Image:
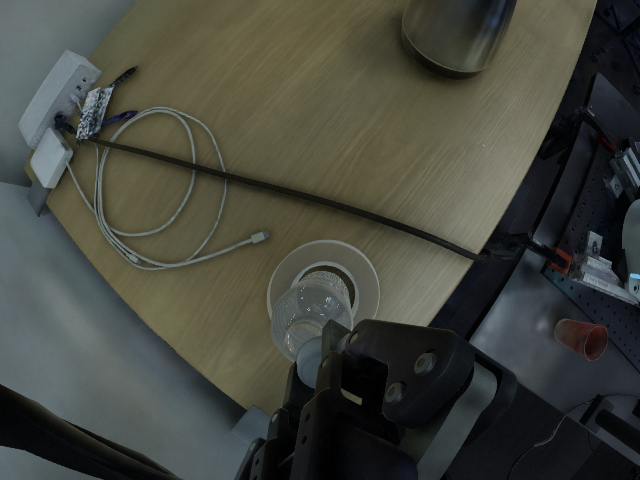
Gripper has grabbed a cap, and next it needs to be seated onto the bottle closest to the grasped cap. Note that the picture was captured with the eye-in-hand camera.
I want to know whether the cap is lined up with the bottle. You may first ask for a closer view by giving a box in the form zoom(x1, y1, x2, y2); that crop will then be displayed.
zoom(260, 260, 410, 410)
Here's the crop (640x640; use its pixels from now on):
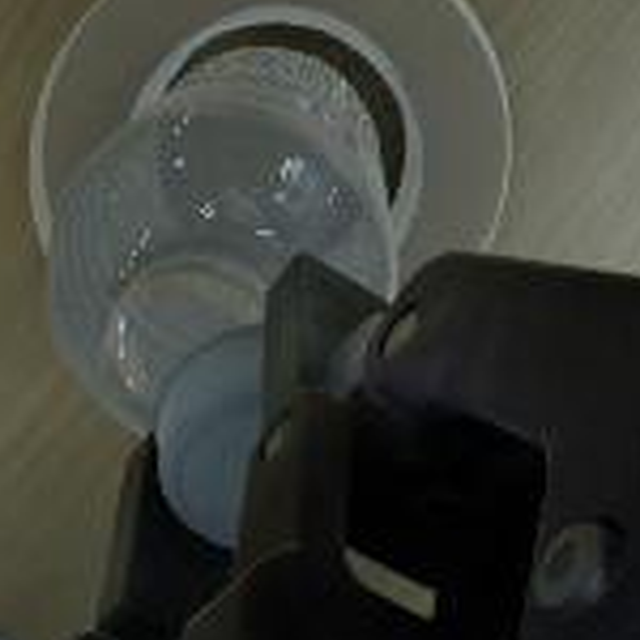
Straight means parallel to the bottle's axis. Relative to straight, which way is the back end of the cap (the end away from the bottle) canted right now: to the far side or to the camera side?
Far side
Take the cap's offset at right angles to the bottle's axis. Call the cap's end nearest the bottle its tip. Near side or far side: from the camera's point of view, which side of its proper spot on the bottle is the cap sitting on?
Near side
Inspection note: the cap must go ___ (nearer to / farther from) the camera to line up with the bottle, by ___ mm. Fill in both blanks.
Farther from, 4.2 mm
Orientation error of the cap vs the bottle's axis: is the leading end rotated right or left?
Left
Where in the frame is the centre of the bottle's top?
(188, 357)
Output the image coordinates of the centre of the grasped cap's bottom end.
(270, 417)
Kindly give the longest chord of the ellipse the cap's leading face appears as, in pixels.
234 px
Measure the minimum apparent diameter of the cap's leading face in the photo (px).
185 px
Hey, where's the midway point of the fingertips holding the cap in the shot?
(280, 395)
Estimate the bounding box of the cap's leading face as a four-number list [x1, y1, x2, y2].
[154, 320, 386, 504]
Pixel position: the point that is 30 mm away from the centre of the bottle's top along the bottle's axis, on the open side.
(160, 429)
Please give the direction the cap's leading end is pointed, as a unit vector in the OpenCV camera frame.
[-0.03, -0.25, 0.97]
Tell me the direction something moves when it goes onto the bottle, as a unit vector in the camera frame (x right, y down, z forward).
[0.07, 0.02, 1.00]
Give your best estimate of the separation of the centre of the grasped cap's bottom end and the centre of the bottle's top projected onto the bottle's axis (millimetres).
26.8 mm
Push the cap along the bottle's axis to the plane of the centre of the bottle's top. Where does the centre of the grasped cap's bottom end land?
(281, 353)
